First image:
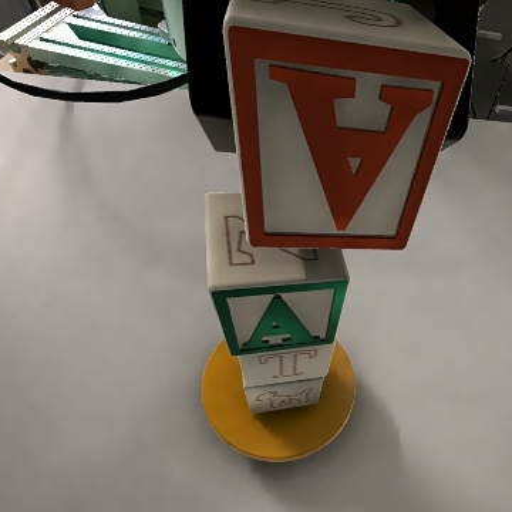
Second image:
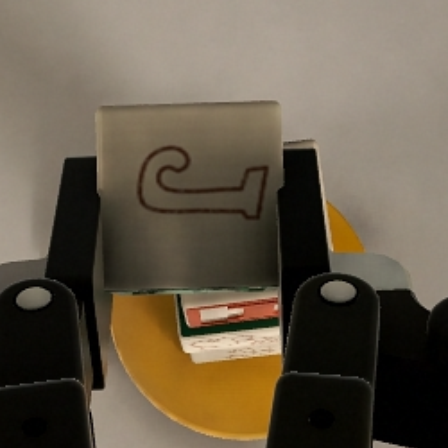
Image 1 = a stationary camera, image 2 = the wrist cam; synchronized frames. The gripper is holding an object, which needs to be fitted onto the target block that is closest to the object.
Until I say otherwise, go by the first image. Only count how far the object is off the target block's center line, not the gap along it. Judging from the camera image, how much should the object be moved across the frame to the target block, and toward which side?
10 mm toward the left
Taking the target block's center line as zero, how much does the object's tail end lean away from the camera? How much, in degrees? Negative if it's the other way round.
7
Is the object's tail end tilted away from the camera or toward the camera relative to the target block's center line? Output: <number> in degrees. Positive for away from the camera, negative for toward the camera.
7
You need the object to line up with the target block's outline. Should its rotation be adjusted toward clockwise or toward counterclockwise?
It should be adjusted toward counterclockwise.
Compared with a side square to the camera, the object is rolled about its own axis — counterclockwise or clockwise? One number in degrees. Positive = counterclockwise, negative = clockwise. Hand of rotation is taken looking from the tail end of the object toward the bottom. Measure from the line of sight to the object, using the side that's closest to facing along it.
9
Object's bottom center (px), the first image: x=322, y=206
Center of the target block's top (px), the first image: x=274, y=232
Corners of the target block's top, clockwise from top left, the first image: x=202, y=190, x=325, y=188, x=352, y=278, x=206, y=290
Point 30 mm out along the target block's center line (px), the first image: x=267, y=78
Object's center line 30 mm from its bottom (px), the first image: x=340, y=10
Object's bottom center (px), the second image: x=195, y=211
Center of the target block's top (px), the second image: x=250, y=222
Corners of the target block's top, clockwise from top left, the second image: x=163, y=155, x=317, y=136, x=340, y=290, x=181, y=310
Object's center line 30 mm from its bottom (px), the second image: x=190, y=195
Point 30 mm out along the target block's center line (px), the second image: x=254, y=185
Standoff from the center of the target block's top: 8 mm
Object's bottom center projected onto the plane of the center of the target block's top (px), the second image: x=196, y=220
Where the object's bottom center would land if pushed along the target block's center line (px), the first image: x=318, y=235
